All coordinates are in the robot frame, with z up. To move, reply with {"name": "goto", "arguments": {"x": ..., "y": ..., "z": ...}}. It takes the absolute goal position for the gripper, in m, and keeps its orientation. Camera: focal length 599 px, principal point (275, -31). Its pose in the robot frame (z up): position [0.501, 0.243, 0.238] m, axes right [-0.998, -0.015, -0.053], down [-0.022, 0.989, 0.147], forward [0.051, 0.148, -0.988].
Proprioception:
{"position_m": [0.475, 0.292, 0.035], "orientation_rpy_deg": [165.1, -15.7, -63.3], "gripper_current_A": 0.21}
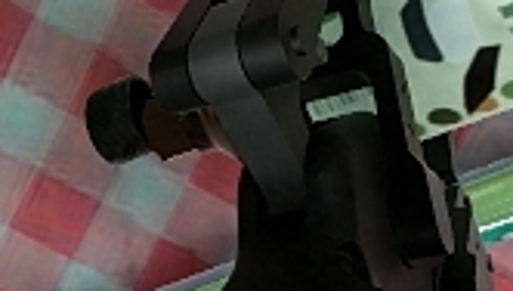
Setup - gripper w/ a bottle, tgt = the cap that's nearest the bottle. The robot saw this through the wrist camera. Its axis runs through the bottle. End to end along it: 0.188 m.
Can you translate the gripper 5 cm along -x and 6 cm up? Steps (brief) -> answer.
Now at [0.475, 0.292, 0.035]
Move by [-0.050, 0.000, 0.060]
x: 0.475 - 0.050 = 0.425
y: 0.292 + 0.000 = 0.292
z: 0.035 + 0.060 = 0.095
=> {"name": "goto", "arguments": {"x": 0.425, "y": 0.292, "z": 0.095}}
